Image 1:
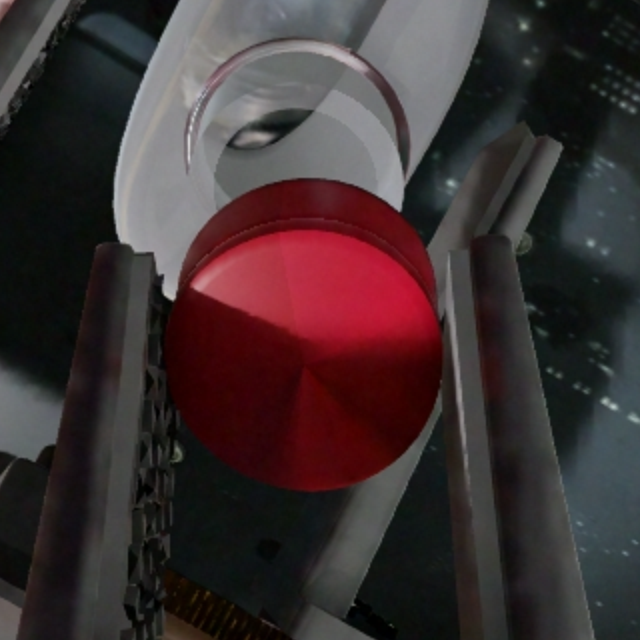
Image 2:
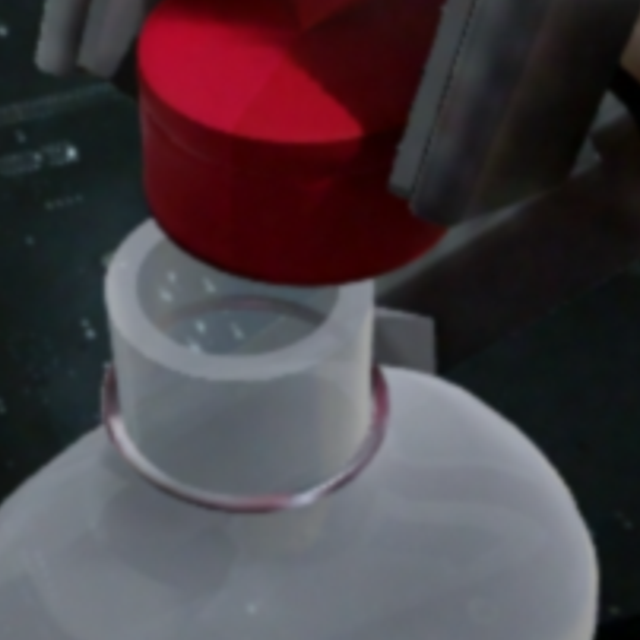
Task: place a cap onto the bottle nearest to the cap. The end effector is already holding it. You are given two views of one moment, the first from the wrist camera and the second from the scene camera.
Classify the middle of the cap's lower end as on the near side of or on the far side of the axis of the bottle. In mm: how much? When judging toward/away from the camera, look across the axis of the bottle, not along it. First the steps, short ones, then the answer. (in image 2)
Image 2: leading end at (300, 175), bottle at (235, 282)
Image 1: leading end at (308, 303), bottle at (295, 188)
Let g be the gap along the axis, d the offset away from image 2's camera, and s the offset to the right in image 2
s ≈ 6.4 mm
In image 2 it looks 10.3 mm out along the axis: 0.7 g + 0.72 d - 0.02 s = 10.3
In image 1 it looks 2.1 mm across the axis (right is positive): 0.62 d - 0.79 s = 2.1
Solving: g = 3.0 mm, d = 11.5 mm
Answer: far side, 11.5 mm
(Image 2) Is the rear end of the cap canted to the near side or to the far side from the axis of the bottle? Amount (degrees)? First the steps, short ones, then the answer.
Leading end at (300, 175)
10 mm back along its center line: (300, 98)
If it were straight, that would be at (299, 97)
The difference has a component of 0.8 px to the near side
At about 6.65 px/mm, that's 0.8 / 6.65 = 0.1 mm
Its rear end leans asin(0.1 / 10) = 1° that way, so its leading end points to the far side
Answer: near side, 1°
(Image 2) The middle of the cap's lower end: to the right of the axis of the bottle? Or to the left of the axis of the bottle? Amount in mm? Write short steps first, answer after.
Leading end at (300, 175), bottle at (235, 282)
Gap along the axis ≈ 3.3 mm
Pushed straight on, it lands at (300, 200)
Its miss has a component of 67.2 px right
Scale that way ≈ 10.57 px/mm
Offset = 67.2 / 10.57 = 6.4 mm
Answer: right, 6.4 mm
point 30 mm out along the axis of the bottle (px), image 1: (291, 277)
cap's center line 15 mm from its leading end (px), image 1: (305, 354)
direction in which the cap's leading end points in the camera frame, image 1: [0.06, -0.27, 0.96]
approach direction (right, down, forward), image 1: [0.04, -0.27, 0.96]
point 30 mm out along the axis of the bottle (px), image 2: (222, 32)
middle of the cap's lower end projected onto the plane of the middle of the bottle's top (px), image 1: (308, 293)
